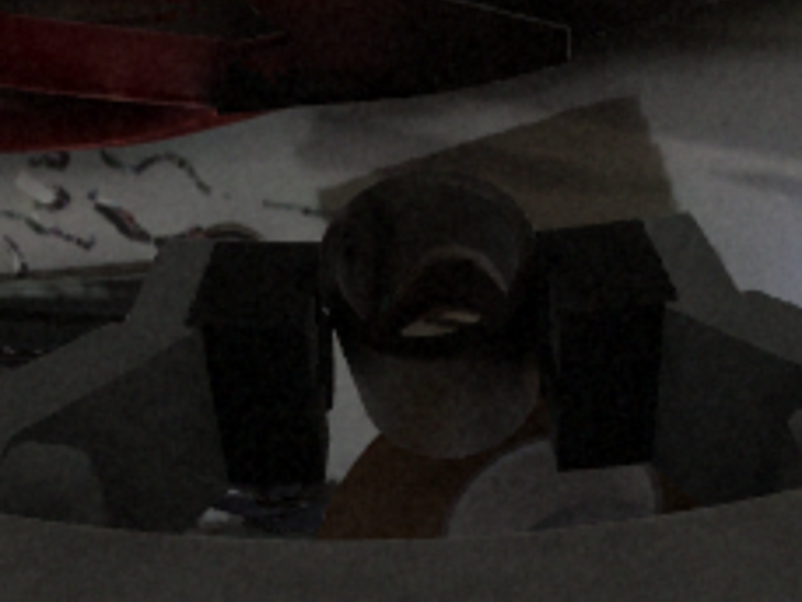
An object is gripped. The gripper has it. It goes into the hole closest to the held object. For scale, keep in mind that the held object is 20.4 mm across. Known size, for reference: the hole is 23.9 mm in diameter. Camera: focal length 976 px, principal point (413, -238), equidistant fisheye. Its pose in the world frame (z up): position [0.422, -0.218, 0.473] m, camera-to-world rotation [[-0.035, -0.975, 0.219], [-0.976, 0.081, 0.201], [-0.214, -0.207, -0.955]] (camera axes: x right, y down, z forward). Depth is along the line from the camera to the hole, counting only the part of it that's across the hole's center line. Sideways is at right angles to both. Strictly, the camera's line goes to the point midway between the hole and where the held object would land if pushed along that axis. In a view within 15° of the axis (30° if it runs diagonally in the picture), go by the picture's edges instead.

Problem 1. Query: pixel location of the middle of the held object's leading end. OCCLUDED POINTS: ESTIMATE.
(450, 377)

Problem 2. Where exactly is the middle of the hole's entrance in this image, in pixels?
(548, 521)

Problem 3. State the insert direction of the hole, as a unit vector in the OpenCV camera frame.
[0.38, 0.90, 0.21]

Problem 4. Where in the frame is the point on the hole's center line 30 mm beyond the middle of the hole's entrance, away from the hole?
(448, 371)

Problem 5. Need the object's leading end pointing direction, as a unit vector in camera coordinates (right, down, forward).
[0.11, 0.88, 0.47]

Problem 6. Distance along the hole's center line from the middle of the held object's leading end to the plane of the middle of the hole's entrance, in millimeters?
15.2 mm

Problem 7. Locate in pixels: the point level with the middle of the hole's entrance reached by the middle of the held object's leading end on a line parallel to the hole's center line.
(496, 448)

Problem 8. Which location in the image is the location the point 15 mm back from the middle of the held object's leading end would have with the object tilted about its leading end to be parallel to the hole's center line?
(396, 292)

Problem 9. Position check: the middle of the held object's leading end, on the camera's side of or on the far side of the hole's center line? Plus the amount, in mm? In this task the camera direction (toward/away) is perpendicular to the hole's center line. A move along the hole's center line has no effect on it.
13.7 mm to the far side

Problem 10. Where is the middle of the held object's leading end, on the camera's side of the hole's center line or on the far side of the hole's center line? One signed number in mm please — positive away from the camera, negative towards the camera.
13.7

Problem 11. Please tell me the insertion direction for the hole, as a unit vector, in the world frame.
[-0.85, -0.26, -0.47]

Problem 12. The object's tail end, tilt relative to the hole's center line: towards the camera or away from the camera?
towards

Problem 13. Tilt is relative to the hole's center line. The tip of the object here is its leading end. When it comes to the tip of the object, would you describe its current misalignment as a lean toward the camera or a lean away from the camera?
Away

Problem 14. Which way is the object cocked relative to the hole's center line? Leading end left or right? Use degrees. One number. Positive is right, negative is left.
-8.8

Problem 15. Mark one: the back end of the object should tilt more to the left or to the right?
left

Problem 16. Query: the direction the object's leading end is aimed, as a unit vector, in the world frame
[-0.75, 0.06, -0.65]

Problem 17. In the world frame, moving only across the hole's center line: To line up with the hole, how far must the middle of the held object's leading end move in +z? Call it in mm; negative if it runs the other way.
11.1

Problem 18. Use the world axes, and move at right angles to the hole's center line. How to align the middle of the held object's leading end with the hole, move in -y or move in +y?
-y

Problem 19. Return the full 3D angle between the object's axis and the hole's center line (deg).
21.9
